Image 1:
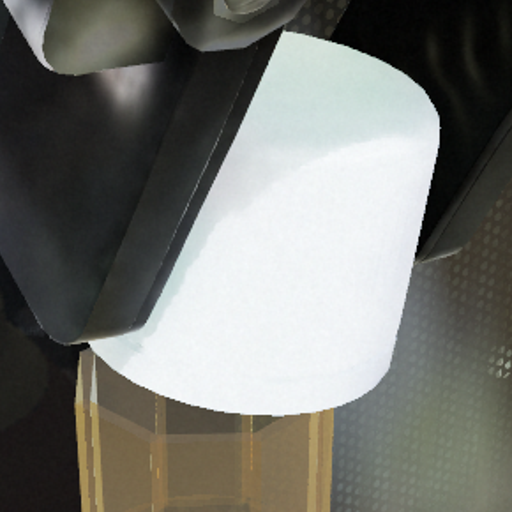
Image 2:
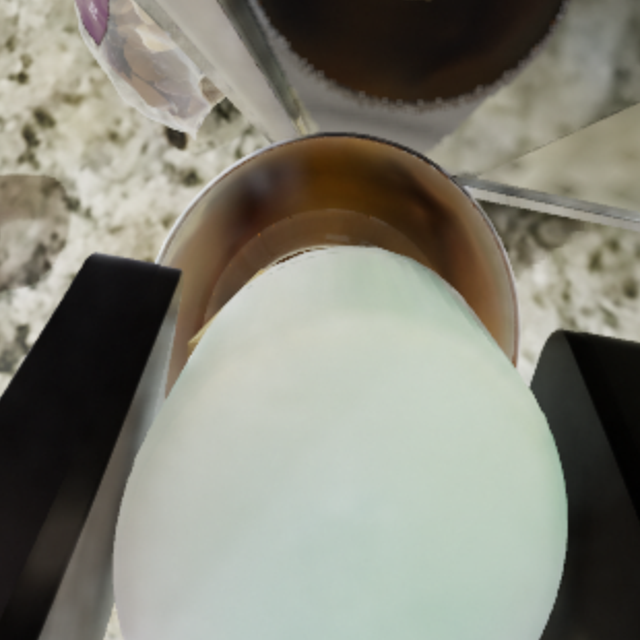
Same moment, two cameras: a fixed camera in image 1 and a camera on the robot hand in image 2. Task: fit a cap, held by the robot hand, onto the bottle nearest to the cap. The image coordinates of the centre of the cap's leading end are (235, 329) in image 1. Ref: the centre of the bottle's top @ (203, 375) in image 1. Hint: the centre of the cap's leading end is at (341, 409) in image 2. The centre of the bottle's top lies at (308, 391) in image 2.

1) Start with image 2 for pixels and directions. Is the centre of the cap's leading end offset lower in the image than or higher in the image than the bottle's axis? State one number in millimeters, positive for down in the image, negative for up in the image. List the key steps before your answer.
Leading end at (341, 409), bottle at (308, 391)
Gap along the axis ≈ 3.9 mm
Pushed straight on, it lands at (342, 401)
Its miss has a component of 9.7 px down in the image
Scale that way ≈ 10.54 px/mm
Offset = 9.7 / 10.54 = 0.9 mm
Final answer: 0.9
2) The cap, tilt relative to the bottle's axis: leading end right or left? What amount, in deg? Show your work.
Leading end at (341, 409)
20 mm back along its center line: (358, 501)
If it were straight, that would be at (333, 470)
The difference has a component of 25.2 px right
At about 14.3 px/mm, that's 25.2 / 14.3 = 1.8 mm
Its rear end leans asin(1.8 / 20) = 5° that way, so its leading end points left
Final answer: Left, 5°
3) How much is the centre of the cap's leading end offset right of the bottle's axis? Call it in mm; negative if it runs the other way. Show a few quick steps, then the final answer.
Leading end at (341, 409), bottle at (308, 391)
Gap along the axis ≈ 3.9 mm
Pushed straight on, it lands at (342, 401)
Its miss has a component of 34.8 px right
Scale that way ≈ 10.08 px/mm
Offset = 34.8 / 10.08 = 3.5 mm
Final answer: 3.5
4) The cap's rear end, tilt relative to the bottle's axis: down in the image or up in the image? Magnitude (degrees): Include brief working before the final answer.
Leading end at (341, 409)
20 mm back along its center line: (358, 501)
If it were straight, that would be at (333, 470)
The difference has a component of 31.5 px down in the image
At about 15.24 px/mm, that's 31.5 / 15.24 = 2.1 mm
Its rear end leans asin(2.1 / 20) = 6° that way, so its leading end points up in the image
Final answer: Down, 6°
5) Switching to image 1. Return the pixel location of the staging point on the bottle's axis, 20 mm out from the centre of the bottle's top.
(200, 177)
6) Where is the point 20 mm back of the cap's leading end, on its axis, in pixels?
(266, 130)
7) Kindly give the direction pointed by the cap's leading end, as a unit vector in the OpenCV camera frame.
[-0.13, 0.81, 0.57]
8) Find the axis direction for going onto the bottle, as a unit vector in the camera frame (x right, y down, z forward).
[0.00, 0.82, 0.57]
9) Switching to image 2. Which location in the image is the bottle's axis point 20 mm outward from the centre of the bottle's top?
(289, 443)
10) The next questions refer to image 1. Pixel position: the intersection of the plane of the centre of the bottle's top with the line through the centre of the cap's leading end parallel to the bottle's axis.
(235, 365)
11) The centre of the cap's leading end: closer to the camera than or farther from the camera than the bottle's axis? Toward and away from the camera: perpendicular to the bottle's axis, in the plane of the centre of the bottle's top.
Farther
